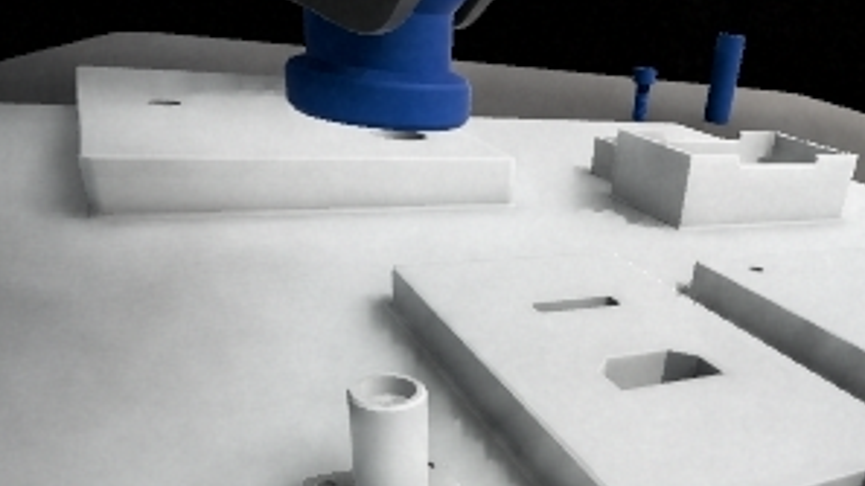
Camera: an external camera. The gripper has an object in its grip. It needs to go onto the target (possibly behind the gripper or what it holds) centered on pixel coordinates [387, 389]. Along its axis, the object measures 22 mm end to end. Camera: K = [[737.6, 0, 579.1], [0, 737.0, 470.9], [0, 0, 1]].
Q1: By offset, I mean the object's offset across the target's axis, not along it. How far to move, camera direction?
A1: 4 mm away from the camera.
